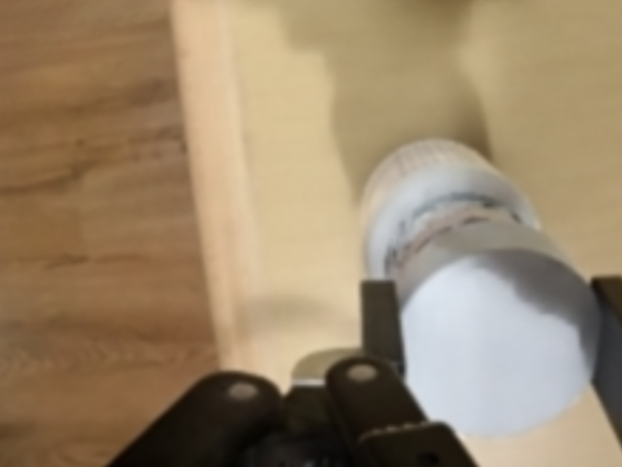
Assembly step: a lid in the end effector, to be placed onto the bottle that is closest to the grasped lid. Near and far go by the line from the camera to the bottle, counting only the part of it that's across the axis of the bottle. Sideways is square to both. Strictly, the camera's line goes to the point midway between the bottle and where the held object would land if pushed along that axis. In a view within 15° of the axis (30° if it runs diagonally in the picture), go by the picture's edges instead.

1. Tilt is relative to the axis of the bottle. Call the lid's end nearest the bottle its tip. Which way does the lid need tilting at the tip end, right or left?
Left
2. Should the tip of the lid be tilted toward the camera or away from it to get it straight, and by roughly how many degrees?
Away from the camera, 4°
